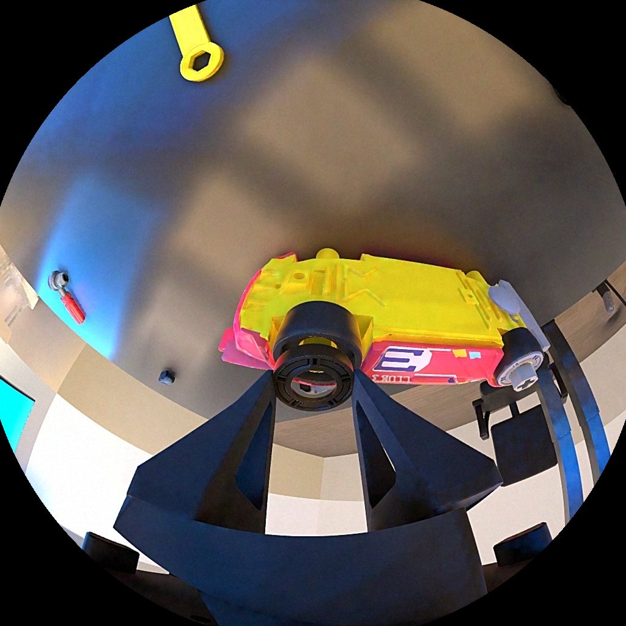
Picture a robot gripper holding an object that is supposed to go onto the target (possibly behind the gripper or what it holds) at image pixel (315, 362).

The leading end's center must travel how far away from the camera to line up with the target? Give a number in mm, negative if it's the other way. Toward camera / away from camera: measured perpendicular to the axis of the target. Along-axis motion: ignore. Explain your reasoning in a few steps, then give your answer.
Leading end at (313, 374), target at (315, 362)
Gap along the axis ≈ 8.4 mm
Pushed straight on, it lands at (315, 360)
Its miss has a component of 2.2 px towards the camera
Scale that way ≈ 1.1 px/mm
Offset = 2.2 / 1.1 = 2.0 mm
Answer: 2.0

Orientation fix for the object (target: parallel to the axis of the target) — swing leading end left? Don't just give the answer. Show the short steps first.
Leading end at (313, 374)
10 mm back along its center line: (313, 389)
If it were straight, that would be at (311, 392)
The difference has a component of 2.1 px right
At about 2.19 px/mm, that's 2.1 / 2.19 = 1.0 mm
Its back end leans asin(1.0 / 10) = 6° that way, so its leading end points left
Answer: no

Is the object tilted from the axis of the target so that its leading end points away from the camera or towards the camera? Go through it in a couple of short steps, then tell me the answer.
Leading end at (313, 374)
10 mm back along its center line: (313, 389)
If it were straight, that would be at (311, 392)
The difference has a component of 2.4 px towards the camera
At about 0.97 px/mm, that's 2.4 / 0.97 = 2.5 mm
Its back end leans asin(2.5 / 10) = 14° that way, so its leading end points away from the camera
Answer: away

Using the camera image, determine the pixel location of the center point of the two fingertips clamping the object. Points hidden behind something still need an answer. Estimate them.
(313, 379)

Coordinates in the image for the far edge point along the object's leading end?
(311, 399)

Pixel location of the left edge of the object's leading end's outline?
(273, 371)

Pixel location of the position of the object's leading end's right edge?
(352, 375)

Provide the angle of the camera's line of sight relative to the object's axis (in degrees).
45

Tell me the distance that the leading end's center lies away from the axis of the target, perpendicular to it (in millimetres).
2.1
